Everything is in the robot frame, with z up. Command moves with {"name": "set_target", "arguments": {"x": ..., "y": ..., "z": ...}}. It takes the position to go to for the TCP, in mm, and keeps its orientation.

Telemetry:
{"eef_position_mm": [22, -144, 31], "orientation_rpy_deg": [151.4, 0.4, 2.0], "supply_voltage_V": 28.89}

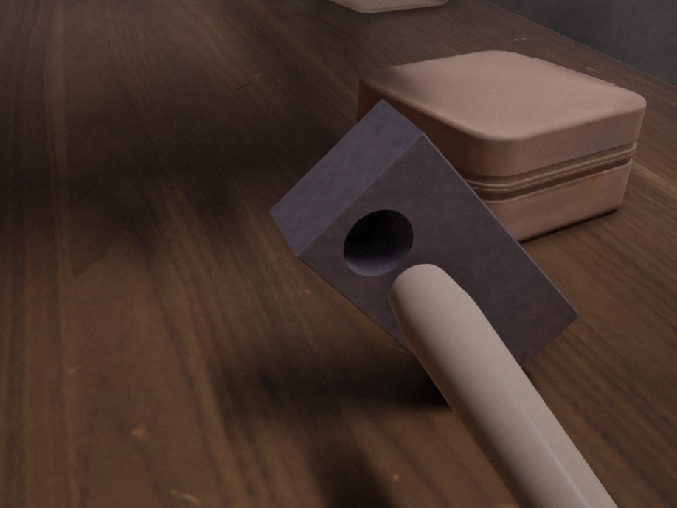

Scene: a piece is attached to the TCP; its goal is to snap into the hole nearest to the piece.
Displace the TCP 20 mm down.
{"name": "set_target", "arguments": {"x": 22, "y": -144, "z": 11}}
